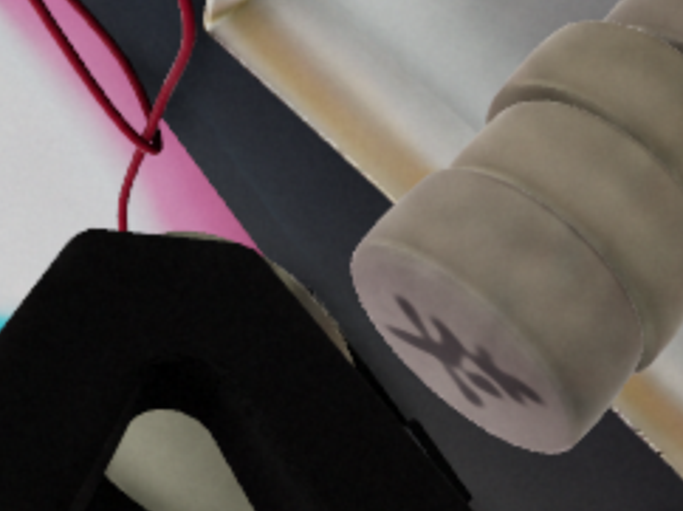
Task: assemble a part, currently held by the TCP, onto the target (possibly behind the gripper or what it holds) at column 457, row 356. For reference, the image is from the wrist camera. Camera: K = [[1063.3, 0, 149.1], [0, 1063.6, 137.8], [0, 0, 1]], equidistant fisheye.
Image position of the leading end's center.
(233, 357)

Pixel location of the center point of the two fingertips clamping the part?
(136, 361)

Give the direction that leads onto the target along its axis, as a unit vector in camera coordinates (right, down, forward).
[0.72, -0.64, 0.28]

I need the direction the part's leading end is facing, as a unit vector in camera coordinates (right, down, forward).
[0.60, -0.42, 0.68]

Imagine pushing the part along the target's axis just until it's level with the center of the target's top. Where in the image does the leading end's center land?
(334, 256)

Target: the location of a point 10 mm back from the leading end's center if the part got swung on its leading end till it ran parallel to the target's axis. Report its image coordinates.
(151, 435)

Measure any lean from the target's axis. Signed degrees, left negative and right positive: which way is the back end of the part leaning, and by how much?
+3°

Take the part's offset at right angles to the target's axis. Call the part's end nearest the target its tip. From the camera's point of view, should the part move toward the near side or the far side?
Toward the near side.

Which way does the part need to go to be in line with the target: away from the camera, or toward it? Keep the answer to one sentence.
It needs to go toward the camera.

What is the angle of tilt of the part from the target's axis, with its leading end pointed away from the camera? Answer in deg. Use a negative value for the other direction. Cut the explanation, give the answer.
27

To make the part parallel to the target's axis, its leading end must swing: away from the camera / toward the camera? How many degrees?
Toward, 27 degrees
